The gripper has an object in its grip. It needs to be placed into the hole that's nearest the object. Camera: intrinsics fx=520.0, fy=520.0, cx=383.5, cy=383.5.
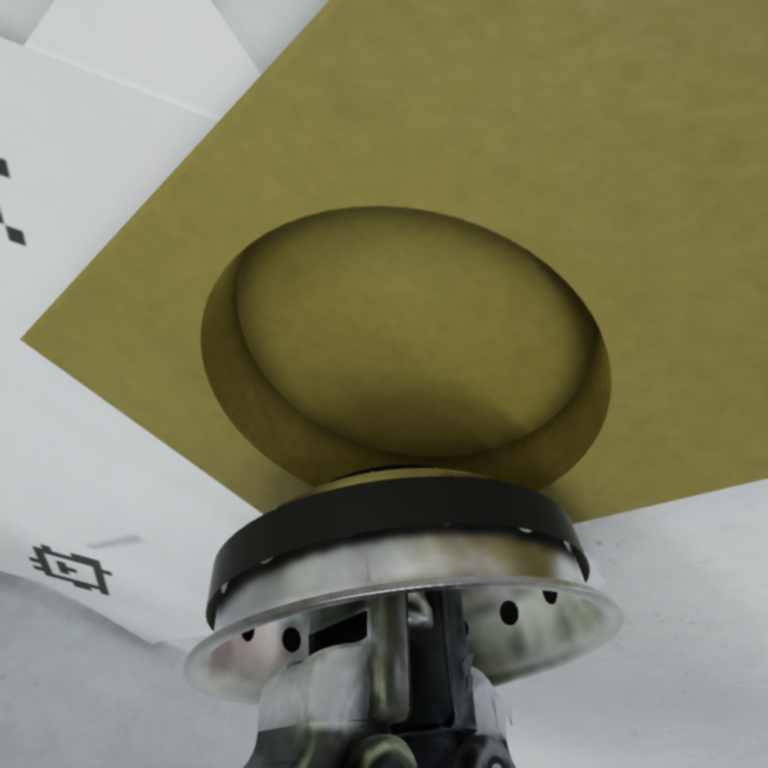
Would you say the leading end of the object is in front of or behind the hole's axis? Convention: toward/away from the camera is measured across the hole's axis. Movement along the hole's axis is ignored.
Behind
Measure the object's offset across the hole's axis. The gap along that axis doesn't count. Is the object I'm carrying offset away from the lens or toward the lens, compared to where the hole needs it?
It's offset away from the lens.
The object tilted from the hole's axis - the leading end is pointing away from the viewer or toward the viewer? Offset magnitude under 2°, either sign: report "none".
Toward
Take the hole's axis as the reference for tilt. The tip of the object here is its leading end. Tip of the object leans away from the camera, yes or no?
No
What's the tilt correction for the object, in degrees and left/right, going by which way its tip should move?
17° right
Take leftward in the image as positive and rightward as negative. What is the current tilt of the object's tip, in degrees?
17°
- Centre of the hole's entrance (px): [394, 399]
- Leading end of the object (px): [389, 513]
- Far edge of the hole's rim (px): [373, 507]
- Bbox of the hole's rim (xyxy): [202, 206, 609, 513]
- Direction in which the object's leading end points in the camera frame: [-0.10, -0.75, 0.65]
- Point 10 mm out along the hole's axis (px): [385, 436]
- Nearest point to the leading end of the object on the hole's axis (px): [388, 426]
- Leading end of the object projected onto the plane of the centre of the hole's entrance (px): [395, 486]
